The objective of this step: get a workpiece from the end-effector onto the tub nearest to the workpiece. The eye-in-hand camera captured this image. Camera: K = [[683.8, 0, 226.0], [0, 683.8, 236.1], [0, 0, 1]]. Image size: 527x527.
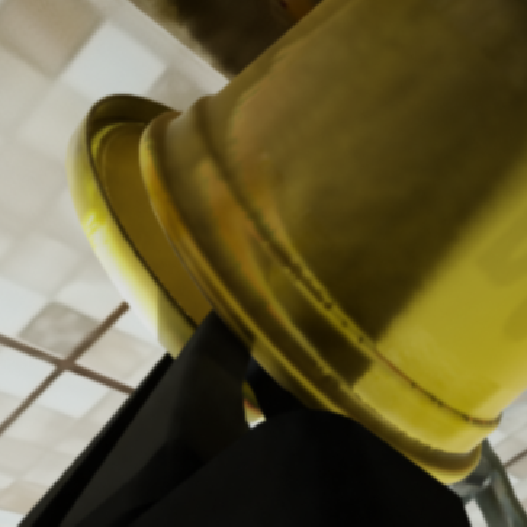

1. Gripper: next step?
Move the workpiece 14 mm down in the image and 7 mm toward the camera. Then push it straight on.

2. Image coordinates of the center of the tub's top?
[312, 281]

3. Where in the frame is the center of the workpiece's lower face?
[264, 250]

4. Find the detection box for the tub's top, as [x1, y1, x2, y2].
[136, 122, 467, 486]

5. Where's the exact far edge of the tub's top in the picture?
[346, 241]

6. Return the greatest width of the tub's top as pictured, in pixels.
470 px

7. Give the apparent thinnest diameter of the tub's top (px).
148 px

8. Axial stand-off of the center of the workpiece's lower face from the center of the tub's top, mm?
6 mm

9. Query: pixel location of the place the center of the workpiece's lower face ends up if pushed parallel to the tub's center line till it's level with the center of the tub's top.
[280, 235]
